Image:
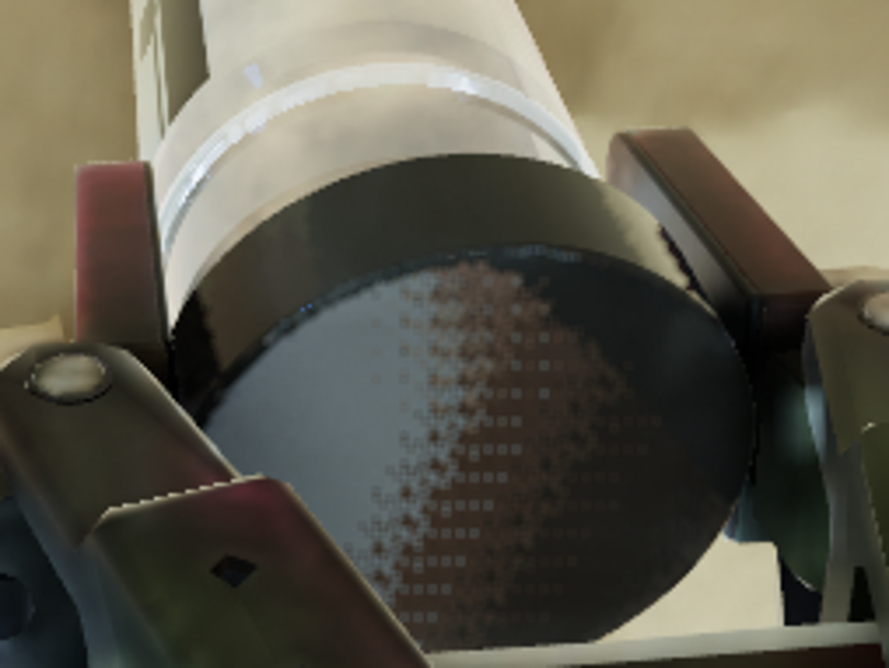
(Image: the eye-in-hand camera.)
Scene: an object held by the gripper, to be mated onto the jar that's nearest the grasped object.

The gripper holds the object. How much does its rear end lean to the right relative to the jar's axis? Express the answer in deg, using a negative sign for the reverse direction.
4

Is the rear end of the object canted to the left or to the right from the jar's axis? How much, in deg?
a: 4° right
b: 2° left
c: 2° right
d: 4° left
a

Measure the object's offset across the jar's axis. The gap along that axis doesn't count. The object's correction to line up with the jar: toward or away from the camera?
Away

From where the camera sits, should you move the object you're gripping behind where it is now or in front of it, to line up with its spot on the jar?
Behind

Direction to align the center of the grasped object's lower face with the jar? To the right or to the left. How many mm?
Left, 1.6 mm

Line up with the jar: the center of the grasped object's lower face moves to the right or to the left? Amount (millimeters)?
Left, 1.6 mm

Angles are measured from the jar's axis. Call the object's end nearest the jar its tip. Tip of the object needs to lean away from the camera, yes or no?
Yes

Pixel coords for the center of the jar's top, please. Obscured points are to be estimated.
(401, 358)

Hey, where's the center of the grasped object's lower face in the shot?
(428, 385)

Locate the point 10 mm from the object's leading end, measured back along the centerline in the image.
(457, 469)

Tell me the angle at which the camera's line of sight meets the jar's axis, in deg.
36°

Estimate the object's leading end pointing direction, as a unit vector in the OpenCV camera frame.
[-0.09, -0.58, 0.81]

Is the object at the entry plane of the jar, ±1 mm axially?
No

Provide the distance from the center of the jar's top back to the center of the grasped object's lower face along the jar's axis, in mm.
7.7 mm

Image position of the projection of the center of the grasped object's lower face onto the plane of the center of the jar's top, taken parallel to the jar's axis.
(414, 331)
